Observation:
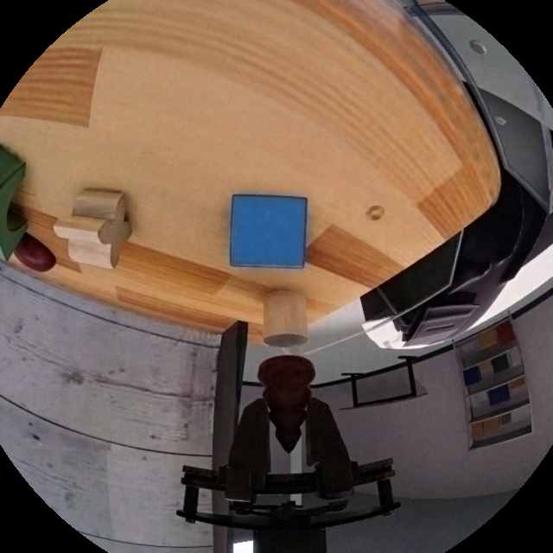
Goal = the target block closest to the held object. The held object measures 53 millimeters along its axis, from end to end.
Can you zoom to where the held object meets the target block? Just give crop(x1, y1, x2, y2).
crop(190, 280, 400, 490)
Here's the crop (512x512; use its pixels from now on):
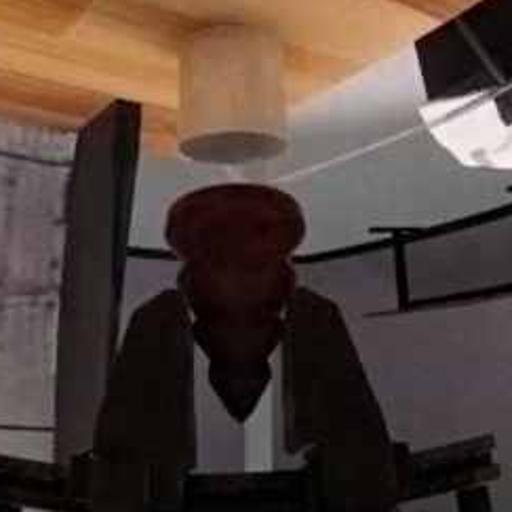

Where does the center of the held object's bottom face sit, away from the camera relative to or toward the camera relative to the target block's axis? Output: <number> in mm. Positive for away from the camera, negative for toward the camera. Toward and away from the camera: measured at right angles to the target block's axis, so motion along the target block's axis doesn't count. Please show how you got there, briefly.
Leading end at (234, 205), target block at (233, 150)
Gap along the axis ≈ 14.9 mm
Pushed straight on, it lands at (232, 147)
Its miss has a component of 2.7 px toward the camera
Scale that way ≈ 1.15 px/mm
Offset = 2.7 / 1.15 = 2.3 mm
Answer: -2.3

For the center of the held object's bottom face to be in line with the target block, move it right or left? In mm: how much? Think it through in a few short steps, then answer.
Leading end at (234, 205), target block at (233, 150)
Gap along the axis ≈ 14.9 mm
Pushed straight on, it lands at (232, 147)
Its miss has a component of 0.4 px left
Scale that way ≈ 3.95 px/mm
Offset = 0.4 / 3.95 = 0.1 mm
Answer: right, 0.1 mm

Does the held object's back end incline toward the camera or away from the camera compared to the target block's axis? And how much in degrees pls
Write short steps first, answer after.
If it were straight, the held object would be seen about 79° from end-on
It's seen about 66° from end-on
Its back end leans 79 - 66 = 13° toward the camera, so its leading end points away from the camera
Answer: toward, 13 degrees
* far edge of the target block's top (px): (233, 165)
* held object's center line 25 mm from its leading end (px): (237, 303)
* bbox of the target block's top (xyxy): [177, 132, 288, 165]
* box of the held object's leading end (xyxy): [171, 177, 296, 227]
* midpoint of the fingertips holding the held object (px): (237, 307)
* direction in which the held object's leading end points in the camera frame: [-0.01, -0.69, 0.73]
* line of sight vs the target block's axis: 73 degrees
